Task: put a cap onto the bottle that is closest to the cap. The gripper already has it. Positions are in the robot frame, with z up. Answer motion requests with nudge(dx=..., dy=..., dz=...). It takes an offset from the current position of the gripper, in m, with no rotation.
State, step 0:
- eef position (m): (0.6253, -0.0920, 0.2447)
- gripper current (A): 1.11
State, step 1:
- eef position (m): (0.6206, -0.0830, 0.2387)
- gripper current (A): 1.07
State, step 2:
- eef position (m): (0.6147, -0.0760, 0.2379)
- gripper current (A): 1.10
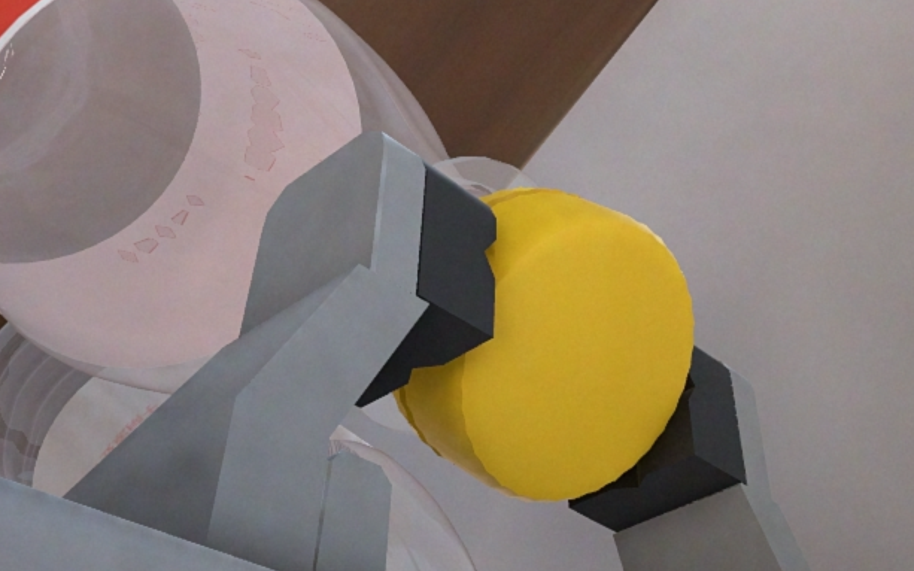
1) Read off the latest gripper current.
1.10 A
